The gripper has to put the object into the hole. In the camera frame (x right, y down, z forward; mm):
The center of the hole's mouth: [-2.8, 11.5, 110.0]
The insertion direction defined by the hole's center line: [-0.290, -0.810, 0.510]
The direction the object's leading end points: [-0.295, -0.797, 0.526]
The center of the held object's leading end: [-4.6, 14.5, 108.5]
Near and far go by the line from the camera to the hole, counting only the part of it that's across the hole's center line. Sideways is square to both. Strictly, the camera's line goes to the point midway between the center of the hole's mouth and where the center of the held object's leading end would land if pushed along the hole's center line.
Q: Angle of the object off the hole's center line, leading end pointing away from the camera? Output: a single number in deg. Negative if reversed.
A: 1

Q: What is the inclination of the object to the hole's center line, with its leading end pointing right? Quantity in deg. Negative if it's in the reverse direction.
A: 0

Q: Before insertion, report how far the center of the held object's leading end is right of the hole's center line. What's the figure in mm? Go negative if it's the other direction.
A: -3
